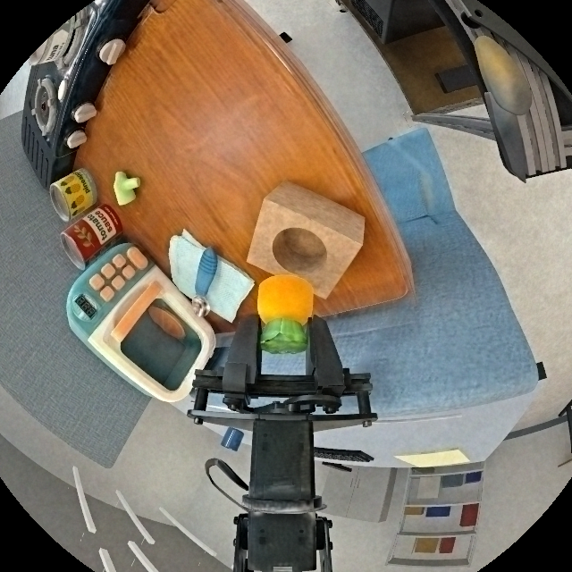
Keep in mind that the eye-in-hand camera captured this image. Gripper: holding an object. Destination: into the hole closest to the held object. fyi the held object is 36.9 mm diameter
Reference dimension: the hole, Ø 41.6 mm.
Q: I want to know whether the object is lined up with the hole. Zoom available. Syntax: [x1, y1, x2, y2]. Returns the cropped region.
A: [160, 190, 390, 420]
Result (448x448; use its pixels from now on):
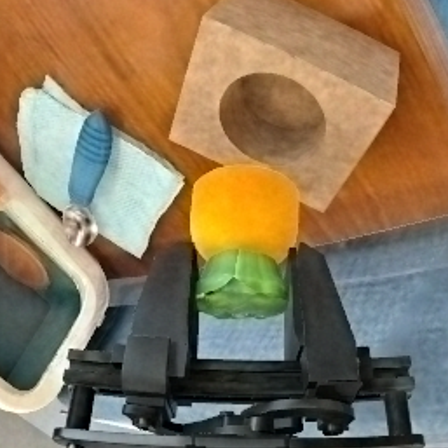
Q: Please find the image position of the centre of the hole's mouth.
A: [271, 122]
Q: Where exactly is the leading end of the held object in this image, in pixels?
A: [246, 191]
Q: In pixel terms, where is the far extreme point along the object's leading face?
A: [231, 212]
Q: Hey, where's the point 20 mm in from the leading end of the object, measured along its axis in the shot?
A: [243, 243]
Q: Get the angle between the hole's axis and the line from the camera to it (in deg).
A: 37
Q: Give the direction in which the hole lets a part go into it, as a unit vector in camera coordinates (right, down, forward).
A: [0.31, -0.64, 0.70]
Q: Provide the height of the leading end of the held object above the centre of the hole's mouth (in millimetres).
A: 26
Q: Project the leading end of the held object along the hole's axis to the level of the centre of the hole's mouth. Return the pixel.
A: [266, 148]
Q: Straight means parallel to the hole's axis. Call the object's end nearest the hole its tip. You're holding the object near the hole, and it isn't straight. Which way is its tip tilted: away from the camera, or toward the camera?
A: toward
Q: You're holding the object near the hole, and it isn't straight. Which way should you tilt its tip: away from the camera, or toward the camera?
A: away
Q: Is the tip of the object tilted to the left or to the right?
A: The tip is tilted to the left.
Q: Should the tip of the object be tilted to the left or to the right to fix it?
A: The tip should be tilted to the right.
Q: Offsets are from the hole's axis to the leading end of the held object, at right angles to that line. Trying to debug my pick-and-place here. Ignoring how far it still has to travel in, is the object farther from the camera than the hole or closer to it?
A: Farther
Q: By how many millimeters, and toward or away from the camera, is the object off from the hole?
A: 12 mm away from the camera.
